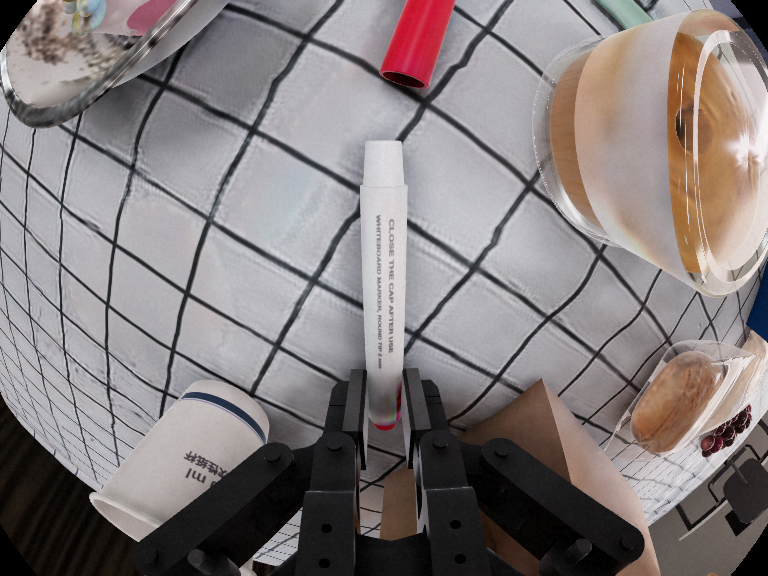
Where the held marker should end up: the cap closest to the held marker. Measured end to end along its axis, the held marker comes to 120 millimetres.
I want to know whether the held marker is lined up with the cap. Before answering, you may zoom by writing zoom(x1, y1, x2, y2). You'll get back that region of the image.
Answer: zoom(250, 50, 520, 320)
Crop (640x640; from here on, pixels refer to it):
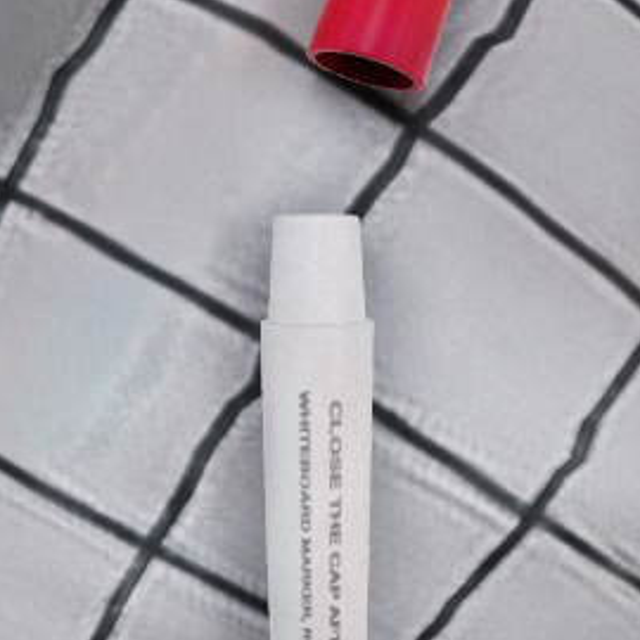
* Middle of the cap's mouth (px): [364, 70]
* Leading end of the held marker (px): [316, 215]
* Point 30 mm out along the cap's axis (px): [298, 279]
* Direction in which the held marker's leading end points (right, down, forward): [0.00, -0.91, -0.41]
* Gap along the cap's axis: 21.1 mm
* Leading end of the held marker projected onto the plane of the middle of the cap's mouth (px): [363, 69]
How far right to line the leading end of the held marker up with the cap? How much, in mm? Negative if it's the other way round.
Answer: 0.1
